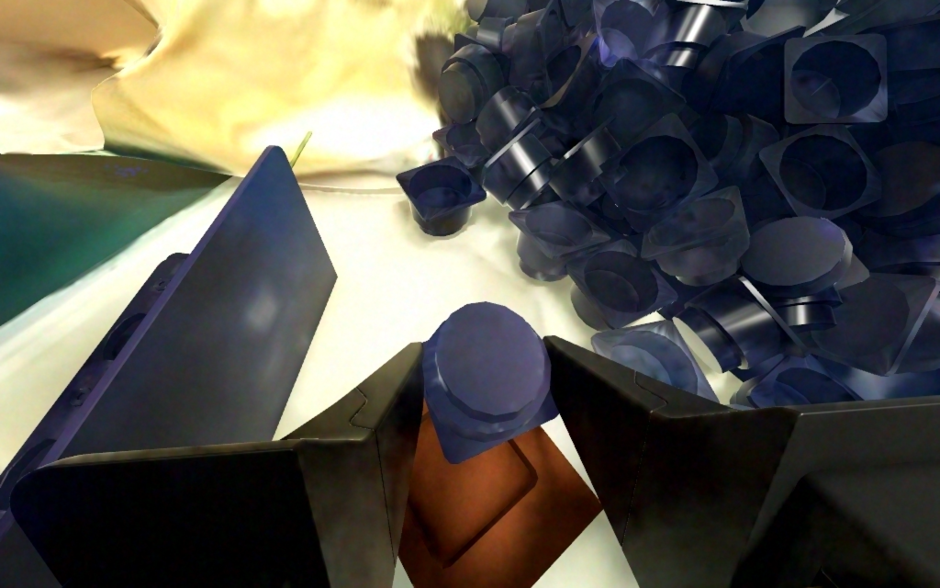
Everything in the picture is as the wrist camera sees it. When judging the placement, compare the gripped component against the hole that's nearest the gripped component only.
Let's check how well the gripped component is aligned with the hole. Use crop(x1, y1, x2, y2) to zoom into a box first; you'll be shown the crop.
crop(220, 158, 650, 588)
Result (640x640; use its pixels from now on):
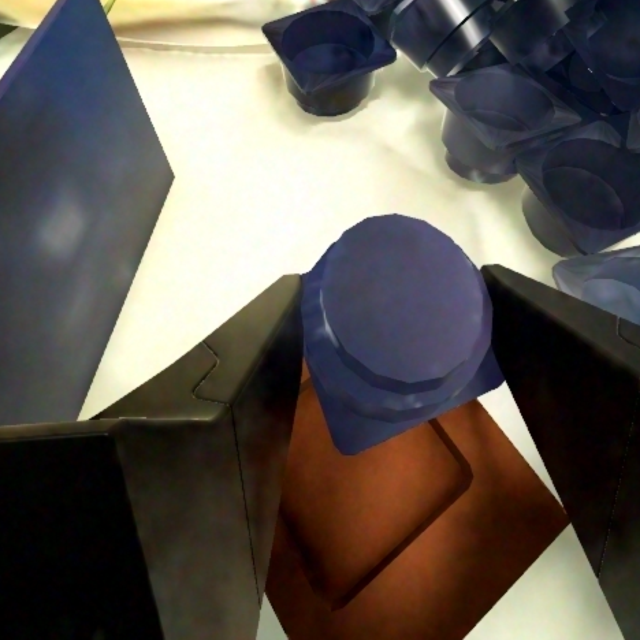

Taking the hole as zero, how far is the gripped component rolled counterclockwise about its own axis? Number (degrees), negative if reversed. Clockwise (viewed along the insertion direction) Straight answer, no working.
-14

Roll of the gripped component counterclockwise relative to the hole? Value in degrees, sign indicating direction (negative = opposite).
-14
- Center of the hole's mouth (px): (353, 456)

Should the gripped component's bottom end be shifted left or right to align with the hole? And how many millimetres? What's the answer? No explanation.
Left, 8.5 mm
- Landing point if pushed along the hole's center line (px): (386, 346)
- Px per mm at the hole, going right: 4.1
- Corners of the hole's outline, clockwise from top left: (229, 436), (371, 331), (479, 478), (329, 621)
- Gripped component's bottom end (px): (390, 331)

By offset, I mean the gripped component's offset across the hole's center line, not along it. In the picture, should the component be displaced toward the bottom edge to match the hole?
Yes

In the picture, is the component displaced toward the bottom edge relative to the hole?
No

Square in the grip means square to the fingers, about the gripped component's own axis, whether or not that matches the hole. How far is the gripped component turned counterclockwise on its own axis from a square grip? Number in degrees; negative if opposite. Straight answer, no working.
19
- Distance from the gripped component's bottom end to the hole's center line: 27.9 mm
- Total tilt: 1 degree
